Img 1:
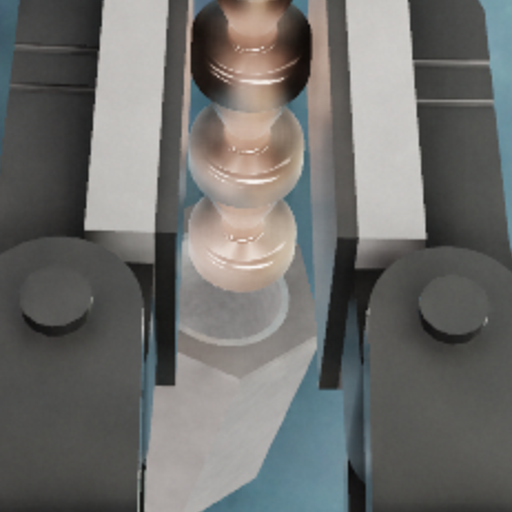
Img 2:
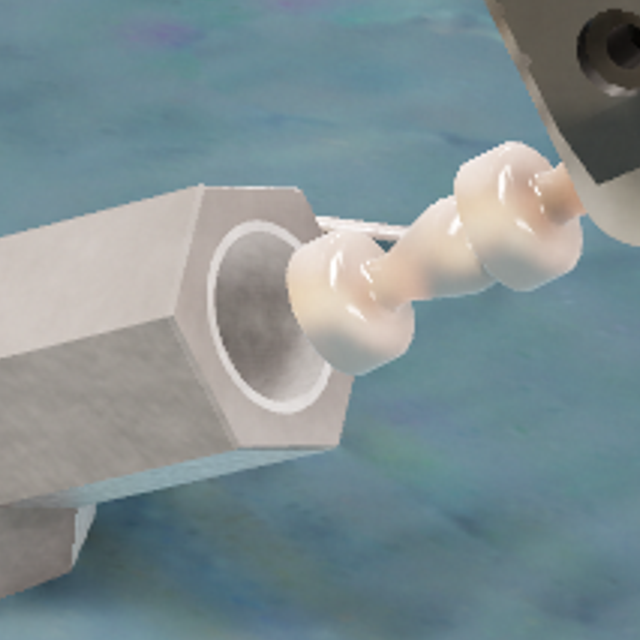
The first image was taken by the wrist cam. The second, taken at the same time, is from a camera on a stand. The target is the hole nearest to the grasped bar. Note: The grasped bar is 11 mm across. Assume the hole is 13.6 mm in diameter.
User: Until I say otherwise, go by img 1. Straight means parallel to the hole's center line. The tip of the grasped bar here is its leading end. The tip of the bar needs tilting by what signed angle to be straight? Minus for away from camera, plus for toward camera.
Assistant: +13.2°

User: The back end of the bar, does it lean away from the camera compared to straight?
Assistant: No

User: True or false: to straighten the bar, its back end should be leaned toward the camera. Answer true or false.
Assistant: false

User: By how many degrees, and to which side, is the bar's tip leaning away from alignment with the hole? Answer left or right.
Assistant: 9.8 degrees, right

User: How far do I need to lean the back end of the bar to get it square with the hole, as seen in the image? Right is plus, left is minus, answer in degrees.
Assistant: 9.8°

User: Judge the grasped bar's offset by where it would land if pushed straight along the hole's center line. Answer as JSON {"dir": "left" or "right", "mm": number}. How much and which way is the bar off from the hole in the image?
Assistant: {"dir": "right", "mm": 0.7}

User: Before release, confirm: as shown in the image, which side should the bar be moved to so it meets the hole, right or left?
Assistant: Left

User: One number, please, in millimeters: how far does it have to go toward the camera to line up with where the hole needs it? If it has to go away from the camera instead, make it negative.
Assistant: +0.9 mm
